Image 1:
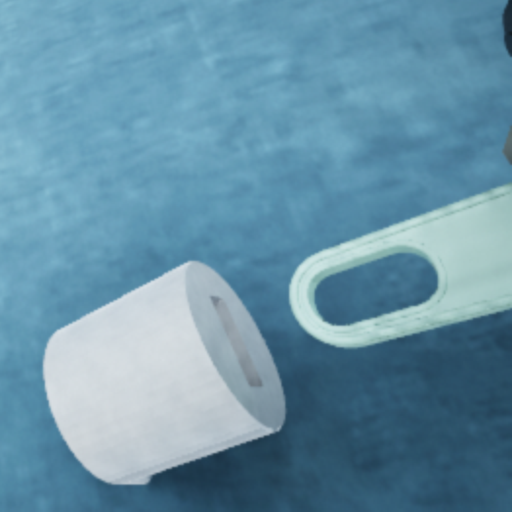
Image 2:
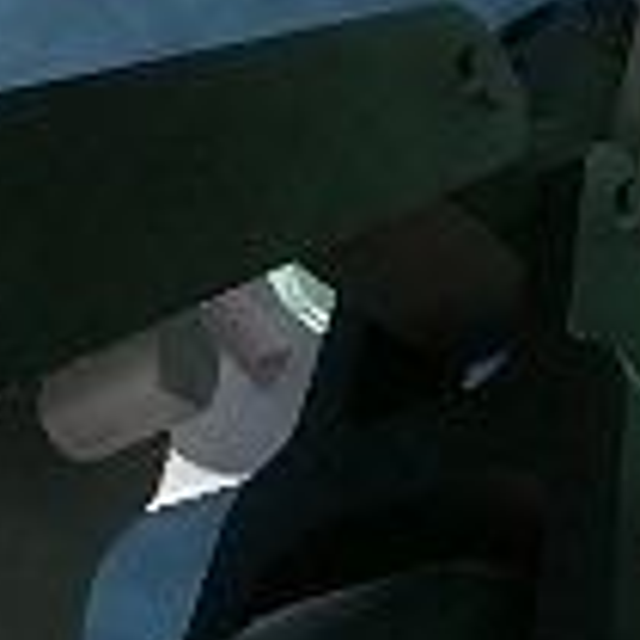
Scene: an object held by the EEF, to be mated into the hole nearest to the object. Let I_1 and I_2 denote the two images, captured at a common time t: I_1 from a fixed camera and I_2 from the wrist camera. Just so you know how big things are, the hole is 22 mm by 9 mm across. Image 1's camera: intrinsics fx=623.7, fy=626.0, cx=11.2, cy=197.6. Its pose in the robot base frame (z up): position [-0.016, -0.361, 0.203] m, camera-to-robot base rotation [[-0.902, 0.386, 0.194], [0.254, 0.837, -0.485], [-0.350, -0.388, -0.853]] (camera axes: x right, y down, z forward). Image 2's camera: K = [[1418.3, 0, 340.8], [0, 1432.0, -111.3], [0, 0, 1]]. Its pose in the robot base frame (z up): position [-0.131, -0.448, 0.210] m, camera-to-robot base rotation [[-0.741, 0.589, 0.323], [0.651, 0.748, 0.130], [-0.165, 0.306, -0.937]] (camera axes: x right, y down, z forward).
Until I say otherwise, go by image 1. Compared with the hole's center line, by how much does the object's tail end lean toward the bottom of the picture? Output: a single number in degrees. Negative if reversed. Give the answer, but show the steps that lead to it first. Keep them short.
Leading end at (295, 312)
30 mm back along its center line: (447, 266)
If it were straight, that would be at (437, 249)
The difference has a component of 19.0 px toward the bottom of the picture
At about 5.48 px/mm, that's 19.0 / 5.48 = 3.5 mm
Its tail end leans asin(3.5 / 30) = 7° that way, so its leading end points toward the top of the picture
Answer: 7

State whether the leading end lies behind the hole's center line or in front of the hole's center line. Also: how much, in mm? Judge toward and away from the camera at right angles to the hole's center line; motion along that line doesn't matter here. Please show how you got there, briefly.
Image 1: leading end at (295, 312), hole at (236, 340)
Image 2: leading end at (292, 284), hole at (228, 314)
Let g be the gap along the axis, d the offset away from image 1's camera, and s the offset downward in image 1
s ≈ -0.4 mm
In image 1 it looks 14.1 mm out along the axis: 0.95 g + 0.31 d = 14.1
In image 2 it looks -0.2 mm across the axis (down is positive): -0.63 d + 0.78 s = -0.2
Solving: g = 14.9 mm, d = -0.2 mm
Answer: In front, 0.2 mm

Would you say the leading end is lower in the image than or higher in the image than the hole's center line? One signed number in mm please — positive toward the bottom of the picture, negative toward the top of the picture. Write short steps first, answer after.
Leading end at (295, 312), hole at (236, 340)
Gap along the axis ≈ 14.9 mm
Pushed straight in, it lands at (235, 338)
Its miss has a component of 1.7 px toward the top of the picture
Scale that way ≈ 4.58 px/mm
Offset = 1.7 / 4.58 = 0.4 mm
Answer: -0.4

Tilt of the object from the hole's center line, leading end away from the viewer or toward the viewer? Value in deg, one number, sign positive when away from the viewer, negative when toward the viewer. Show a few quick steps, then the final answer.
If it were straight, the object would be seen about 77° from end-on
It's seen about 81° from end-on
Its tail end leans 81 - 77 = 4° away from the viewer, so its leading end points toward the viewer
Answer: -4

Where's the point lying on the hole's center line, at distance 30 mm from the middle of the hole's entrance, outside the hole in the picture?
(364, 284)

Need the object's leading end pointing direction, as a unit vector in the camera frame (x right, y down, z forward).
[-0.79, 0.39, 0.47]

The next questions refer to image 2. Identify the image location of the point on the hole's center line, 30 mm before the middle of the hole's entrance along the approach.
(370, 252)

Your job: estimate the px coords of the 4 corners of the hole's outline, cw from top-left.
(191, 233), (295, 347), (266, 397), (157, 280)

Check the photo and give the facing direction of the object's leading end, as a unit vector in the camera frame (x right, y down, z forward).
[-0.73, 0.40, 0.55]

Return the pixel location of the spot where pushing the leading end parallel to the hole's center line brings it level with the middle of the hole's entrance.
(225, 313)
